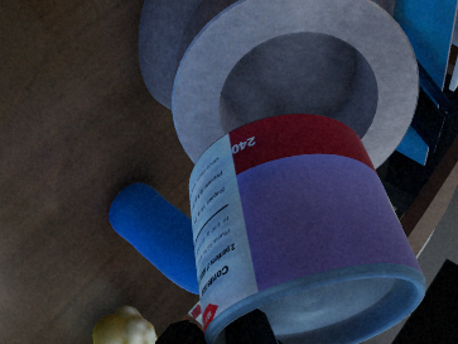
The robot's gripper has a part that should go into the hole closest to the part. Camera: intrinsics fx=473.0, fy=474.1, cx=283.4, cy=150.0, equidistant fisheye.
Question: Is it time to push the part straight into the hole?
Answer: No. Swing the part's rear end 13.6° nearer to the camera, pivoting on its leading end. Shift the part 14.5 mm to the right and 3.5 mm nearer to the camera. Then guide it straight in.
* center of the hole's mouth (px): (300, 107)
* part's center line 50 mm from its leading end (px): (315, 309)
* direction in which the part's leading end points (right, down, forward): [-0.22, -0.74, 0.64]

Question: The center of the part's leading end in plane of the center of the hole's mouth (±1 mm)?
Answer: no
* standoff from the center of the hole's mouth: 35.0 mm
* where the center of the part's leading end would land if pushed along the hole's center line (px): (267, 123)
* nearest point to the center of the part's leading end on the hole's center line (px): (317, 159)
